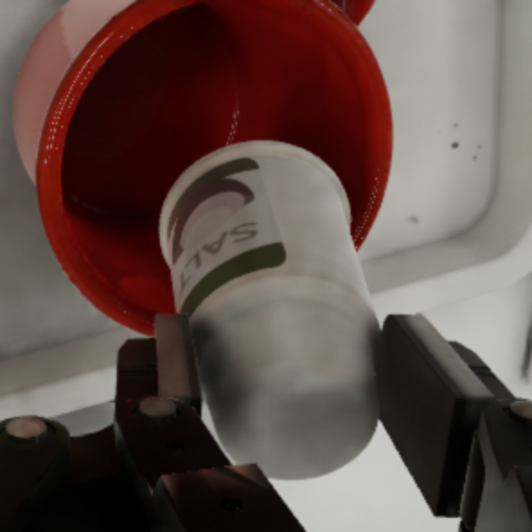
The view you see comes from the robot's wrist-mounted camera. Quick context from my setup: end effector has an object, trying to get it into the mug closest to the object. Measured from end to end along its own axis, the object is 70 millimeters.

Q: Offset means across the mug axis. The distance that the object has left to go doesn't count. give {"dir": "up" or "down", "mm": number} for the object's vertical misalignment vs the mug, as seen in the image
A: {"dir": "down", "mm": 10.5}

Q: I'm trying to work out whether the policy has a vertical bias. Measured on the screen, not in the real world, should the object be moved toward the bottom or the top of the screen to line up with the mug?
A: Top

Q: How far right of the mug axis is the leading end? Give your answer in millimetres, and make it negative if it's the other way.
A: 4.5

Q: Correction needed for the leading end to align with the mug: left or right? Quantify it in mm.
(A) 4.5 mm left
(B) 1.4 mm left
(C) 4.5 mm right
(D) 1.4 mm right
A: A

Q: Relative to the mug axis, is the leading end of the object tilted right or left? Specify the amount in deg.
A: Right, 15°

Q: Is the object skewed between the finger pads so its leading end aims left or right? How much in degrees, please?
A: 0°

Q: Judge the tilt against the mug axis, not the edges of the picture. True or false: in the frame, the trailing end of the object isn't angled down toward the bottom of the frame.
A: False

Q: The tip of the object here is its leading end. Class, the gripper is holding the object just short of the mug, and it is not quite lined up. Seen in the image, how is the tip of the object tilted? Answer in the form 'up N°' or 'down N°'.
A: up 14°
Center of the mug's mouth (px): [225, 175]
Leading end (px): [253, 225]
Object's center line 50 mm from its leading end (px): [284, 361]
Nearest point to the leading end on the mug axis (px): [238, 184]
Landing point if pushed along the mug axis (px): [240, 216]
